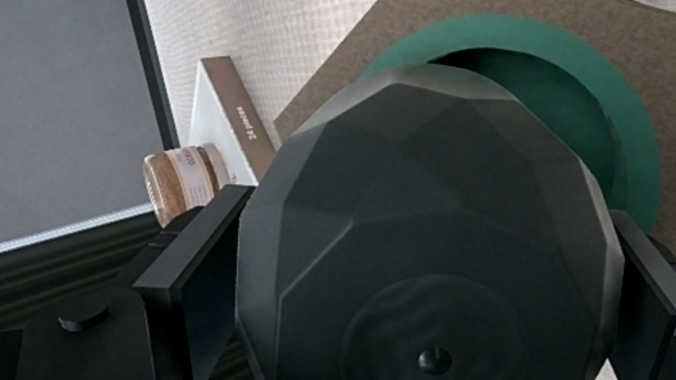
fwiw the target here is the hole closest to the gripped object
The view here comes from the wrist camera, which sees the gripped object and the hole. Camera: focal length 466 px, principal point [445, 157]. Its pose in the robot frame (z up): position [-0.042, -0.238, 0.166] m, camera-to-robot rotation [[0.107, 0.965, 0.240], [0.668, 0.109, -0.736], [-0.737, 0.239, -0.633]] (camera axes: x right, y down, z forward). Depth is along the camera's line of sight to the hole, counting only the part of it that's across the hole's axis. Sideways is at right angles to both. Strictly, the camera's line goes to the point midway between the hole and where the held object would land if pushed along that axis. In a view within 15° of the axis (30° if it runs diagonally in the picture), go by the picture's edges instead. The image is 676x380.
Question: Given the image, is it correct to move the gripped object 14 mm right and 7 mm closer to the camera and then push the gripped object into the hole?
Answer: No. Swing the gripped object's rear end 12° left and 6° farther from the camera, pivoting on its leading end. Then make that move, and push it straight in.
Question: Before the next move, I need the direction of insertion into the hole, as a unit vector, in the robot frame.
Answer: [0.00, -0.61, -0.79]
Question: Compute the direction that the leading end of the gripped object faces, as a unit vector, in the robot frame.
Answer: [-0.01, -0.78, -0.62]
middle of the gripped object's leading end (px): [425, 200]
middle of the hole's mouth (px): [484, 186]
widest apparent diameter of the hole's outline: 273 px
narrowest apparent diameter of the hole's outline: 257 px
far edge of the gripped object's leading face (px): [378, 313]
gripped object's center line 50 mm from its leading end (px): [431, 299]
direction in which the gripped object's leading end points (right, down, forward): [-0.06, -0.25, 0.97]
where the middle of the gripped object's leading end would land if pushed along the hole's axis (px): [433, 188]
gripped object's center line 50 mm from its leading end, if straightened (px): [363, 300]
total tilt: 14°
